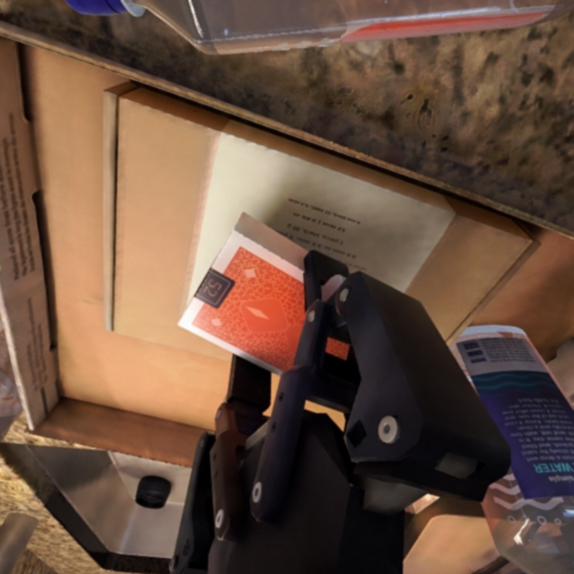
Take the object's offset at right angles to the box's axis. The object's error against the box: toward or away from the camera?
Toward

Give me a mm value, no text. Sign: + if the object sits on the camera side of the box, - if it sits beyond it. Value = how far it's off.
17

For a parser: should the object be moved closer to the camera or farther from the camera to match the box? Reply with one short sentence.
It should be moved farther from the camera.

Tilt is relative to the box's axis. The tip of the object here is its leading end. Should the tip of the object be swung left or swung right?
It should be swung left.

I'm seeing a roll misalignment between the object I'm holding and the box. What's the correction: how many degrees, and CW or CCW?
14° CCW
